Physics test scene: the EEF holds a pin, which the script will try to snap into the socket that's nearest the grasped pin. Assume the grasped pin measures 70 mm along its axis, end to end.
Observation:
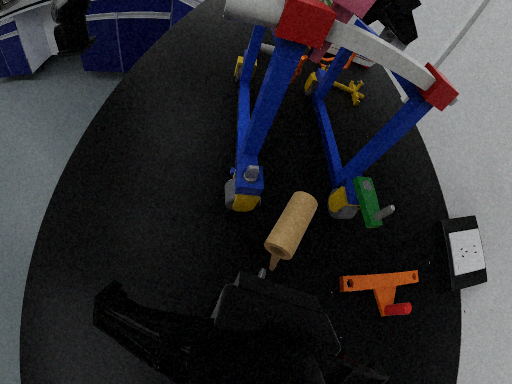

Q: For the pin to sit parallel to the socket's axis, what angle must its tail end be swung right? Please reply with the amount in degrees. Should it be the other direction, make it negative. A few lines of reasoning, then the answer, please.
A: Leading end at [263, 268]
10 mm back along its center line: [260, 279]
If it were straight, that would be at [257, 278]
The difference has a component of 2.5 px right
At about 1.17 px/mm, that's 2.5 / 1.17 = 2.1 mm
Its tail end leans asin(2.1 / 10) = 12° that way, so its leading end points left
Answer: -12
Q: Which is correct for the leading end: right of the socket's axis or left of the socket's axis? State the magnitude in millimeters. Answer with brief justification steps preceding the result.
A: Leading end at [263, 268], socket at [277, 251]
Gap along the axis ≈ 18.0 mm
Pushed straight in, it lands at [273, 252]
Its miss has a component of 3.0 px left
Scale that way ≈ 1.13 px/mm
Offset = 3.0 / 1.13 = 2.7 mm
Answer: Left, 2.7 mm
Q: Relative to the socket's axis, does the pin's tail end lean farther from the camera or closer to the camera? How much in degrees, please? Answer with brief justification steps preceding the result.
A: If it were straight, the pin would be seen about 75° from end-on
It's seen about 73° from end-on
Its tail end leans 75 - 73 = 2° closer to the camera, so its leading end points farther from the camera
Answer: Closer, 2°
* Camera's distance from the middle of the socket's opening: 19.5 cm
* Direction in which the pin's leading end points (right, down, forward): [0.30, -0.76, 0.57]
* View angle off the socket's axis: 70°
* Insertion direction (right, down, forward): [0.50, -0.70, 0.51]
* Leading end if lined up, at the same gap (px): [267, 268]
